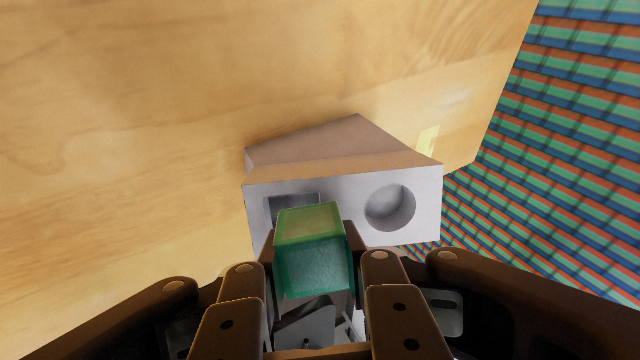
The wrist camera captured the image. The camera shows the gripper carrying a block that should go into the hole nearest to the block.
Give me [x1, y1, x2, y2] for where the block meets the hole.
[210, 160, 370, 320]
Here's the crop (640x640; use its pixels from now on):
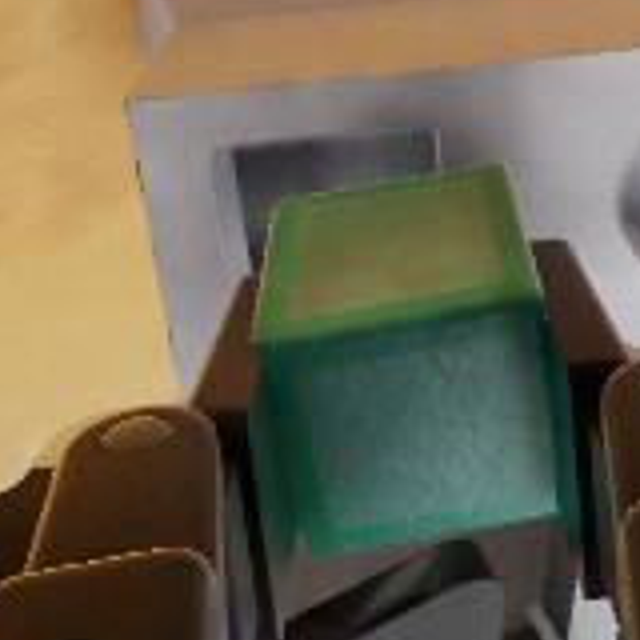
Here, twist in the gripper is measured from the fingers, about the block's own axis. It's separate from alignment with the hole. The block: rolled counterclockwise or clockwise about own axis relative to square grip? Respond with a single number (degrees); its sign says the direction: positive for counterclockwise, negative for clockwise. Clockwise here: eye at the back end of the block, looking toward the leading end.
5.0
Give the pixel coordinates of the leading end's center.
(407, 274)
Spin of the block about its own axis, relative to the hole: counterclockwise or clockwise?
Counterclockwise
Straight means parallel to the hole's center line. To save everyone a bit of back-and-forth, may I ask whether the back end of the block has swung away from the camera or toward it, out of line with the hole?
Away
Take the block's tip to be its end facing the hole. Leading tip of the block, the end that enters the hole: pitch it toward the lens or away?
Away
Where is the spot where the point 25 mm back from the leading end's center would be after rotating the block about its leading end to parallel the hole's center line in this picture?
(417, 390)
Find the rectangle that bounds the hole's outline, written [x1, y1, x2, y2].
[207, 123, 456, 342]
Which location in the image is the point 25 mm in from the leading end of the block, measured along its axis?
(417, 408)
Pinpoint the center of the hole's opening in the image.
(336, 236)
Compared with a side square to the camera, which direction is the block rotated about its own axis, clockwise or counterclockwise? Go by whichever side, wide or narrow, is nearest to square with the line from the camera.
Counterclockwise
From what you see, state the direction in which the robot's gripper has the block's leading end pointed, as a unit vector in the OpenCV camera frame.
[-0.07, -0.37, 0.93]
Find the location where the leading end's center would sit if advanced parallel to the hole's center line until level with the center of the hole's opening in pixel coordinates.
(404, 234)
